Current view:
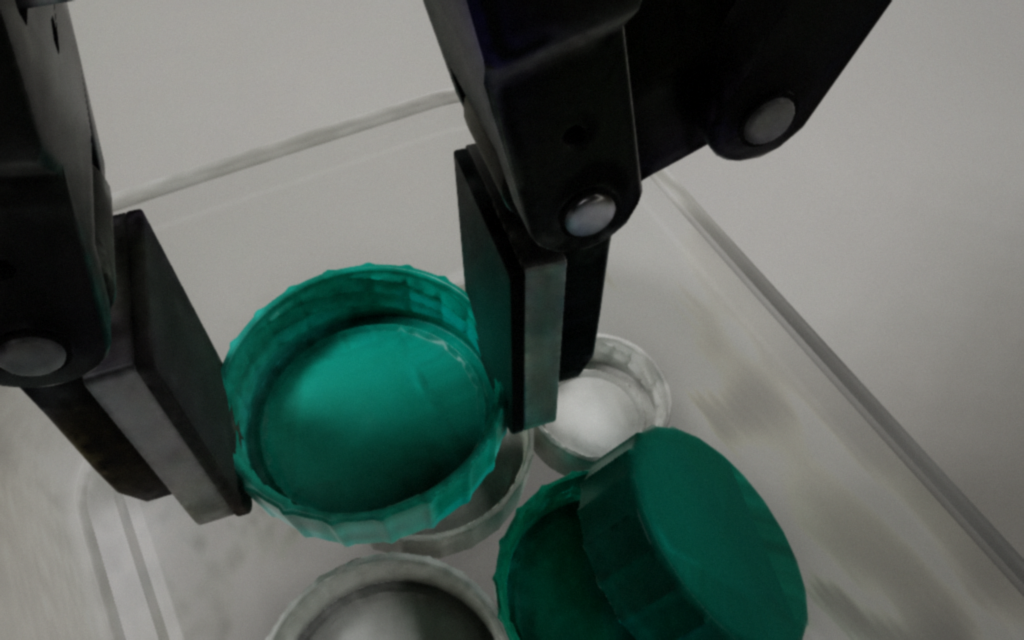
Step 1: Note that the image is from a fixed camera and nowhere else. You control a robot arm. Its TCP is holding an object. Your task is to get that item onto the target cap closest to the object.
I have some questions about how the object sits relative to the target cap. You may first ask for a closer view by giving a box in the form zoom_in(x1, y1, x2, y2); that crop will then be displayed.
zoom_in(70, 150, 560, 640)
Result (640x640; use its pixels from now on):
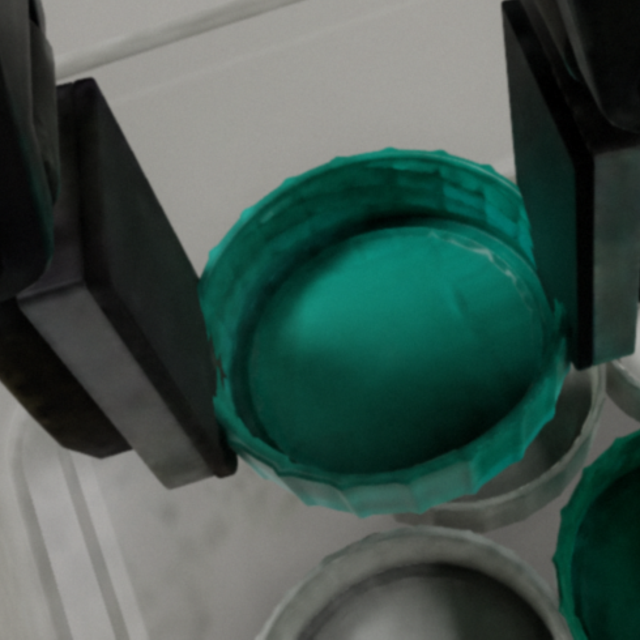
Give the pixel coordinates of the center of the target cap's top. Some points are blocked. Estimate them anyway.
(463,367)
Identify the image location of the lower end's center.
(398,351)
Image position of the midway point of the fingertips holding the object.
(395,338)
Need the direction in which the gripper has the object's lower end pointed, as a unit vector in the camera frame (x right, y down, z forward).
[0.00, 0.58, 0.81]
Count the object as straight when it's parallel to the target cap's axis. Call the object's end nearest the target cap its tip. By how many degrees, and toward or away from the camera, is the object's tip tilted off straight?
2 degrees, toward the camera.
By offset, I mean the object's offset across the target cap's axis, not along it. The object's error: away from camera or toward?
Toward the camera.
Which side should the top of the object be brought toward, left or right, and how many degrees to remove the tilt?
Right, 3°
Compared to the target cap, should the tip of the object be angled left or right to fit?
Left.
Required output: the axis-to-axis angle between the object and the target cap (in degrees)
3°
